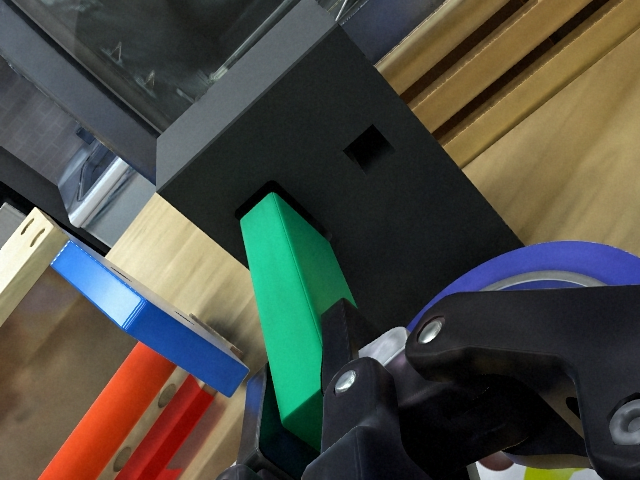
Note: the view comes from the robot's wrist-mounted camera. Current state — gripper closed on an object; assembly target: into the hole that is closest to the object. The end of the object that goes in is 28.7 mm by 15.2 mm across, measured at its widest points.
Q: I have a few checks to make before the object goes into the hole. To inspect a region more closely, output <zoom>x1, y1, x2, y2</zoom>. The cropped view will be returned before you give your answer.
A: <zoom>190, 120, 460, 390</zoom>
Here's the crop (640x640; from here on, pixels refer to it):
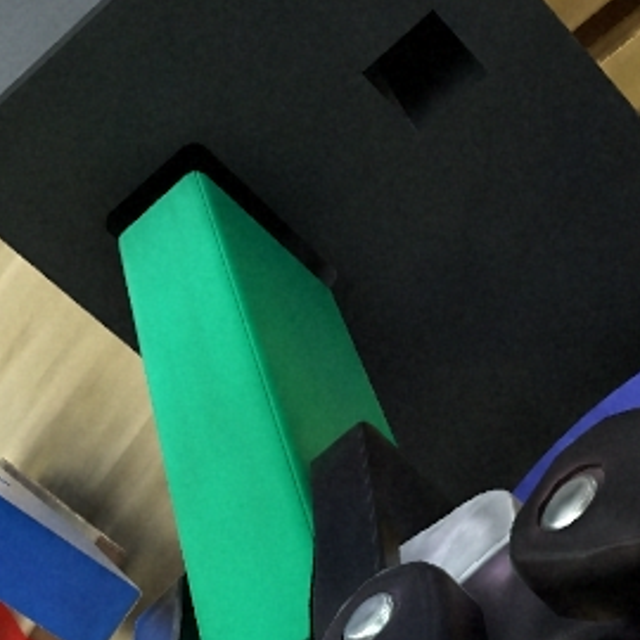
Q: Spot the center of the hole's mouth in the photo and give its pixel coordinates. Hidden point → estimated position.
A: [223, 250]
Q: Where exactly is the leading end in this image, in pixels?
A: [227, 269]
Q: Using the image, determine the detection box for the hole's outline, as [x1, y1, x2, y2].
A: [98, 136, 342, 356]
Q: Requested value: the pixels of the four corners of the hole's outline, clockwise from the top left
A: [98, 223], [194, 136], [342, 277], [250, 356]
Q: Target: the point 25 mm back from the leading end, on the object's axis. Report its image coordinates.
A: [258, 365]
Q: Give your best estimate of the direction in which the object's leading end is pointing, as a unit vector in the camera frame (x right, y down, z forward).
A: [-0.19, -0.47, 0.86]
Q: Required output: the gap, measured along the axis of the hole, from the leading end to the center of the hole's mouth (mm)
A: 8.5
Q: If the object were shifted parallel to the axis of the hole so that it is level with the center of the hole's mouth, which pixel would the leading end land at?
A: [218, 240]
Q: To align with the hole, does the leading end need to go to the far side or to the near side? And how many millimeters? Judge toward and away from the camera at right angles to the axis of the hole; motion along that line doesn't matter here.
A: 1.9 mm to the far side
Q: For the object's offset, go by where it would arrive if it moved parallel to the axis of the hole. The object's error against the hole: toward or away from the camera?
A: Toward
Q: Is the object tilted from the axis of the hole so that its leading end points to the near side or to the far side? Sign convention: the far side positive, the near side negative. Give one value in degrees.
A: 0
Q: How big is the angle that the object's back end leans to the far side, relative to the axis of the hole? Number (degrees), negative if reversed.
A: 0
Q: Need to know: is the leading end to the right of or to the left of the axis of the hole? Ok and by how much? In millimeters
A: 0.3 mm left
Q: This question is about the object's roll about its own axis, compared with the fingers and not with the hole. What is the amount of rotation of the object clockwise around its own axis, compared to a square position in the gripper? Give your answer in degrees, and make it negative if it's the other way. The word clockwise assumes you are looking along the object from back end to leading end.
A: 1
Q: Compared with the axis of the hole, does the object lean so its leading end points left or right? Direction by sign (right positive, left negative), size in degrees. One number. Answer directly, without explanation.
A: 0
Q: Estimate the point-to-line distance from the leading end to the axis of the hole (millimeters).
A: 1.9
